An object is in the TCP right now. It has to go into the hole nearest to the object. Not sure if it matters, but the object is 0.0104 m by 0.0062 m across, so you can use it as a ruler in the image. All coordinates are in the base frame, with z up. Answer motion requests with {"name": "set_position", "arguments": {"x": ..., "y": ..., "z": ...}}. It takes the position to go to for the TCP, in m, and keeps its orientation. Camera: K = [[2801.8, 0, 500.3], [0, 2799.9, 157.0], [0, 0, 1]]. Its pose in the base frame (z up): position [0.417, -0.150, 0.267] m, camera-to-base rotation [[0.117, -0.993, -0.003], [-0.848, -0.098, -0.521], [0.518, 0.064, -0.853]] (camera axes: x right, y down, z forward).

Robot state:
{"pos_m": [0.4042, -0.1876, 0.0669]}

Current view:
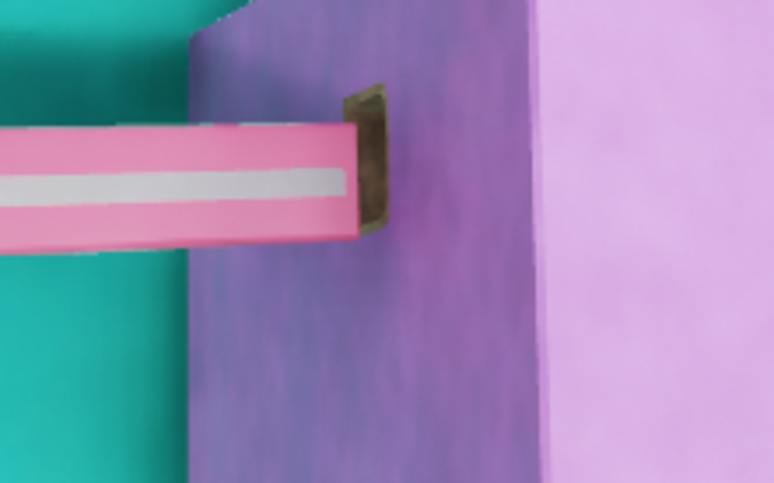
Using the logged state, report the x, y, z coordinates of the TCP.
[0.4042, -0.1876, 0.0669]
